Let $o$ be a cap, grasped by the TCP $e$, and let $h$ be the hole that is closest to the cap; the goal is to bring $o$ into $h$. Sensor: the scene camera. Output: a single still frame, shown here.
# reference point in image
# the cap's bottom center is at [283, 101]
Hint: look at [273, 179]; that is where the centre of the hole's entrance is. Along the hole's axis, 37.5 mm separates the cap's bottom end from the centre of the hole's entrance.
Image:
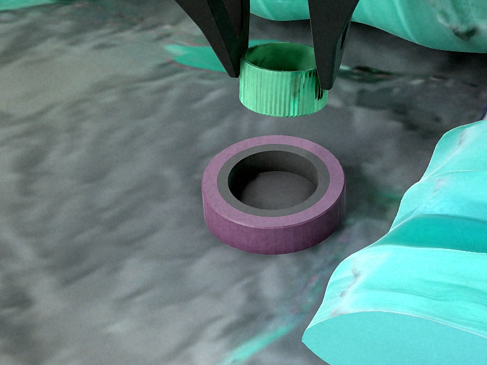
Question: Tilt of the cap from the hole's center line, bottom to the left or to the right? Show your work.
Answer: Bottom at [283, 101]
10 mm back along its center line: [284, 75]
If it were straight, that would be at [282, 78]
The difference has a component of 2.0 px to the right
At about 2.82 px/mm, that's 2.0 / 2.82 = 0.7 mm
Its tail end leans asin(0.7 / 10) = 4° that way, so its bottom points to the left
=> Left
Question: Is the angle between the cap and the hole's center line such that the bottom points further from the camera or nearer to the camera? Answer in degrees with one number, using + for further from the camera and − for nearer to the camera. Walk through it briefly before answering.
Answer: If it were straight, the cap would be seen about 52° from end-on
It's seen about 68° from end-on
Its tail end leans 68 - 52 = 16° further from the camera, so its bottom points nearer to the camera
=> -16
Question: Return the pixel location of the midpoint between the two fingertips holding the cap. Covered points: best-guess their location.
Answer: [284, 73]
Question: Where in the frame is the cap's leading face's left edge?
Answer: [239, 100]
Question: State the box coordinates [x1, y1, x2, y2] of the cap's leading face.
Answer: [239, 85, 327, 118]
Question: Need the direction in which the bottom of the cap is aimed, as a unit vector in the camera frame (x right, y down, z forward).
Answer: [-0.02, 0.91, 0.42]
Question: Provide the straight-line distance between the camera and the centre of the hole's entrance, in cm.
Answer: 67.8 cm
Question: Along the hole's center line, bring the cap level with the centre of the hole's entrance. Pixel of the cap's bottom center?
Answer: [286, 181]
